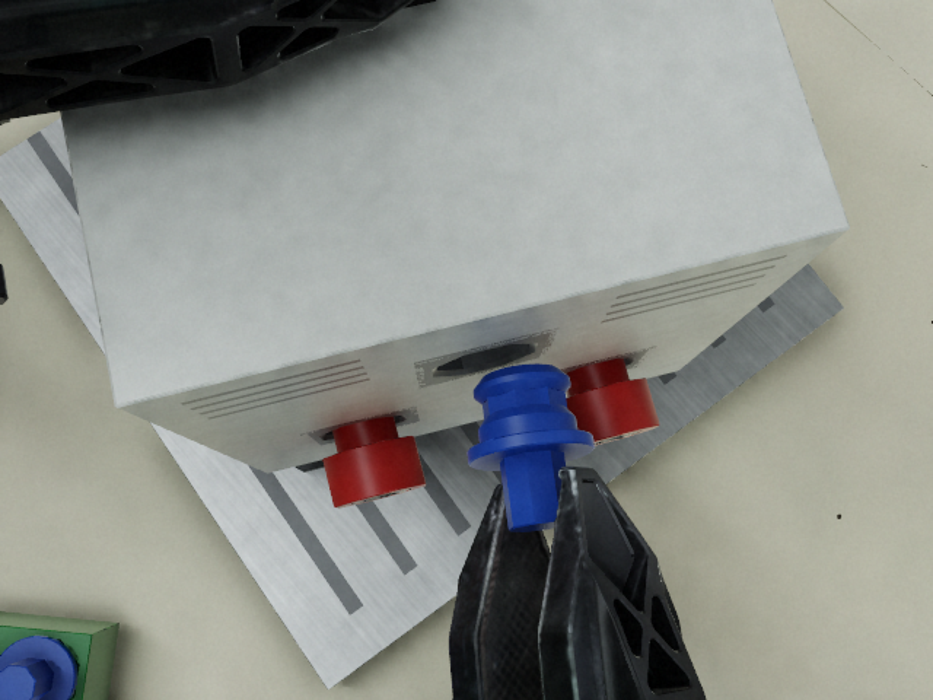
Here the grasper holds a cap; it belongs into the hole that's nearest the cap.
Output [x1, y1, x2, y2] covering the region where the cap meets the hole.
[330, 260, 680, 610]
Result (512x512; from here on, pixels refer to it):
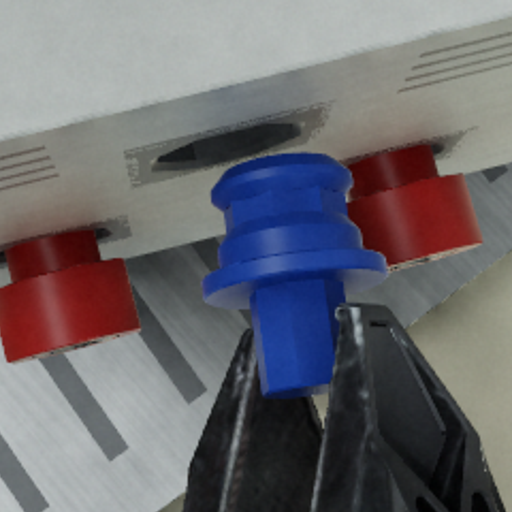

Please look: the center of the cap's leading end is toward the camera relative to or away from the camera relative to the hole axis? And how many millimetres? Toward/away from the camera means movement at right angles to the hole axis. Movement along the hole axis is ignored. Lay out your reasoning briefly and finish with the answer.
Leading end at (278, 169), hole at (225, 145)
Gap along the axis ≈ 6.1 mm
Pushed straight in, it lands at (266, 123)
Its miss has a component of 10.7 px toward the camera
Scale that way ≈ 1.39 px/mm
Offset = 10.7 / 1.39 = 7.7 mm
Answer: 7.7 mm toward

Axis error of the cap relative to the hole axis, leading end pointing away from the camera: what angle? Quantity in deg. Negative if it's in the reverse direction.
6

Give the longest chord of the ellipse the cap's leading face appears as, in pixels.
135

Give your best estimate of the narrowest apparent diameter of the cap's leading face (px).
35

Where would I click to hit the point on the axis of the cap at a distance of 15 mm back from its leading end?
(295, 285)

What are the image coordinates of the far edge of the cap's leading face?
(281, 186)

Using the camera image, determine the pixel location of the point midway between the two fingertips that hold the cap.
(310, 312)

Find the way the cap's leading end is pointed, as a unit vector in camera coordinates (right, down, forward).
[-0.12, -0.95, 0.29]

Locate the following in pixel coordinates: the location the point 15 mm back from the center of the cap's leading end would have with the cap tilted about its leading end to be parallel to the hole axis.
(309, 284)

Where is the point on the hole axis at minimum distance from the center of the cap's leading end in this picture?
(237, 189)

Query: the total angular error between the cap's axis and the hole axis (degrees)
9
